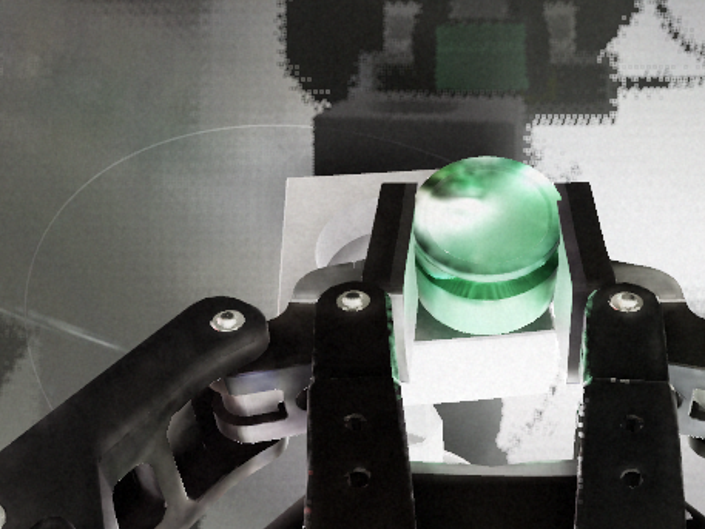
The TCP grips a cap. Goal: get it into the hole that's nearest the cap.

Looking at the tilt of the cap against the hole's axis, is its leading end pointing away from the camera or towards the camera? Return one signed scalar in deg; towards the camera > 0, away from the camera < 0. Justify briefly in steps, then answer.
If it were straight, the cap would be seen about 39° from end-on
It's seen about 36° from end-on
Its back end leans 39 - 36 = 3° towards the camera, so its leading end points away from the camera
So: -3

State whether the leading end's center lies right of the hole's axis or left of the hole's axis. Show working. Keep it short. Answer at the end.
Leading end at x=486, y=272, hole at x=386, y=248
Gap along the axis ≈ 4.5 mm
Pushed straight in, it lands at x=485, y=285
Its miss has a component of 97.4 px right
Scale that way ≈ 4.66 px/mm
Offset = 97.4 / 4.66 = 20.9 mm
So: right

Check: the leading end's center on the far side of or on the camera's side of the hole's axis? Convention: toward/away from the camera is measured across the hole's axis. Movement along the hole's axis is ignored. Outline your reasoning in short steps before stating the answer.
Leading end at x=486, y=272, hole at x=386, y=248
Gap along the axis ≈ 4.5 mm
Pushed straight in, it lands at x=485, y=285
Its miss has a component of 41.1 px towards the camera
Scale that way ≈ 3.58 px/mm
Offset = 41.1 / 3.58 = 11.5 mm
So: camera's side

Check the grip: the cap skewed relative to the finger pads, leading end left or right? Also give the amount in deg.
0°

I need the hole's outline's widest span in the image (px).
144 px

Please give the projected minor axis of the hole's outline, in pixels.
109 px

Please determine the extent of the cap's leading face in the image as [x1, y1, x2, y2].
[412, 216, 559, 335]

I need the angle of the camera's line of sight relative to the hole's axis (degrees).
41°

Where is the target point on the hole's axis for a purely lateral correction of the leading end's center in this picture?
x=385, y=234
